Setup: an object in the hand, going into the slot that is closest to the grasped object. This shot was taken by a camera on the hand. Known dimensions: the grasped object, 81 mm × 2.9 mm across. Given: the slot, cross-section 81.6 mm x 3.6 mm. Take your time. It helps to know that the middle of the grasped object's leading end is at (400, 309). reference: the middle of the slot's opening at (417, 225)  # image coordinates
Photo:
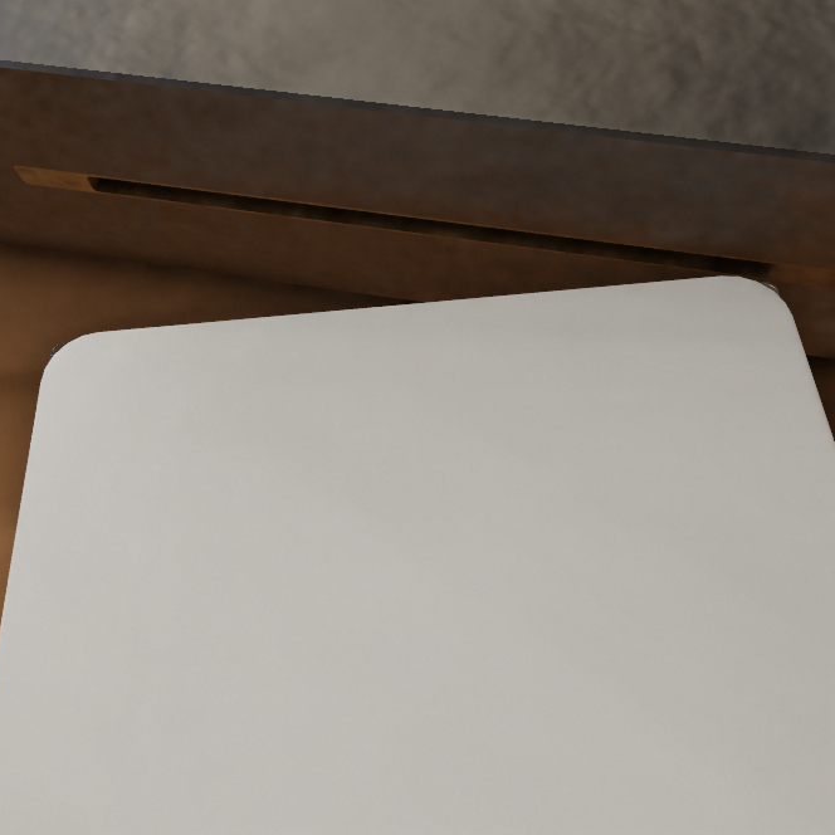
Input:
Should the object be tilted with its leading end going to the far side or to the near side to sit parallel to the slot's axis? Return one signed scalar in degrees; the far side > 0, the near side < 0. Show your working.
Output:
If it were straight, the object would be seen about 67° from end-on
It's seen about 57° from end-on
Its rear end leans 67 - 57 = 10° to the near side, so its leading end points to the far side
Answer: -10
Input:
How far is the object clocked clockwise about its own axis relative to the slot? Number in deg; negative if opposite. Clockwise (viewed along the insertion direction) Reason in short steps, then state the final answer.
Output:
Across its leading end, its midline runs from (77, 338) to (745, 278)
Matched to the slot, that would run from (68, 326) to (738, 293)
So it's rolled about 4° counterclockwise
Answer: -4
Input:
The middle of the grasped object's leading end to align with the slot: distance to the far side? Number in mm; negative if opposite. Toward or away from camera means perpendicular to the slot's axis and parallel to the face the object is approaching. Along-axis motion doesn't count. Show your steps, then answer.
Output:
Leading end at (400, 309), slot at (417, 225)
Gap along the axis ≈ 11.9 mm
Pushed straight in, it lands at (416, 217)
Its miss has a component of 8.2 px to the near side
Scale that way ≈ 4.17 px/mm
Offset = 8.2 / 4.17 = 2.0 mm
Answer: 2.0
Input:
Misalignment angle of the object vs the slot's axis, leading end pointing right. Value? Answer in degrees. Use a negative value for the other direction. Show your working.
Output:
Leading end at (400, 309)
50 mm back along its center line: (435, 813)
If it were straight, that would be at (317, 800)
The difference has a component of 113.4 px right
At about 11.42 px/mm, that's 113.4 / 11.42 = 9.9 mm
Its rear end leans asin(9.9 / 50) = 11° that way, so its leading end points left
Answer: -11
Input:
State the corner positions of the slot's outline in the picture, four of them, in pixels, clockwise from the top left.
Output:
(85, 175), (781, 264), (769, 278), (94, 191)
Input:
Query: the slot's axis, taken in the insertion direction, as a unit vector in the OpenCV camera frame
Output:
[0.17, -0.92, 0.34]
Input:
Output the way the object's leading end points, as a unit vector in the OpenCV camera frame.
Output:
[-0.03, -0.86, 0.50]
